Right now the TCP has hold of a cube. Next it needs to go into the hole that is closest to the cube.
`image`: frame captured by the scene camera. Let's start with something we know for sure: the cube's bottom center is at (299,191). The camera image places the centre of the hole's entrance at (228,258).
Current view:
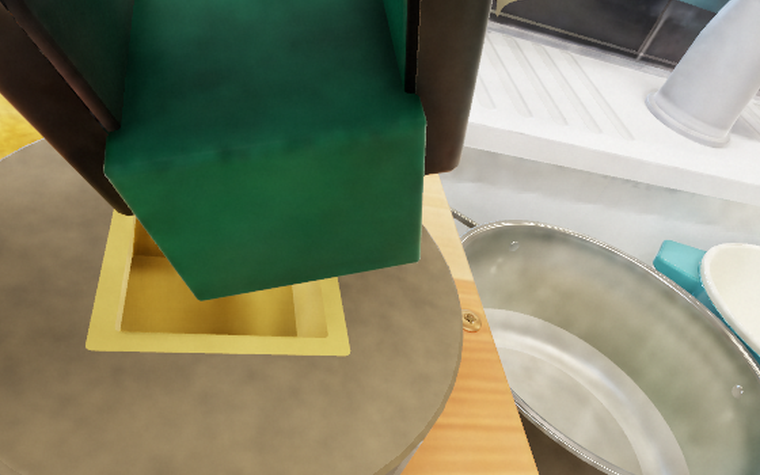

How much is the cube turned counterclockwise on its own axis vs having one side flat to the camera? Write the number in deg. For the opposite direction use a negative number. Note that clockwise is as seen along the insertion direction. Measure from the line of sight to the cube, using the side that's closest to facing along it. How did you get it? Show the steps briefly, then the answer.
Across its bottom, its midline runs from (196,208) to (399,174)
Square to the camera, that would run from (197,218) to (397,165)
So it's rolled about 7° clockwise
So: -7
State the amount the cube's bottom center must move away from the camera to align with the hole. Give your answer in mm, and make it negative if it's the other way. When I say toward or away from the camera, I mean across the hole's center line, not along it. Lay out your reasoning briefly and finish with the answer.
Bottom at (299,191), hole at (228,258)
Gap along the axis ≈ 23.3 mm
Pushed straight in, it lands at (267,297)
Its miss has a component of 29.0 px closer to the camera
Scale that way ≈ 4.44 px/mm
Offset = 29.0 / 4.44 = 6.5 mm
So: 6.5
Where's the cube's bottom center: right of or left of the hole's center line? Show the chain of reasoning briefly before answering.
Bottom at (299,191), hole at (228,258)
Gap along the axis ≈ 23.3 mm
Pushed straight in, it lands at (267,297)
Its miss has a component of 48.1 px right
Scale that way ≈ 6.06 px/mm
Offset = 48.1 / 6.06 = 7.9 mm
So: Right
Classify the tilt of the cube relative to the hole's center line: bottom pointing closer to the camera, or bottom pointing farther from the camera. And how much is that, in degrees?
Farther, 21 deg
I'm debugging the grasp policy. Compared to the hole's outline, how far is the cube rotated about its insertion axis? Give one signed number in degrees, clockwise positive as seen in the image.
-2°
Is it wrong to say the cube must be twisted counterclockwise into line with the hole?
Yes
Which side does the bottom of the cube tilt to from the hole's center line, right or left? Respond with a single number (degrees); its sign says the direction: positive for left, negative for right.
-18
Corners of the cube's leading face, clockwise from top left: (195,128), (382,99), (421,263), (197,304)
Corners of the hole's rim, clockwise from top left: (138,188), (309,207), (328,338), (114,331)
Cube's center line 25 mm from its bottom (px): (265,64)
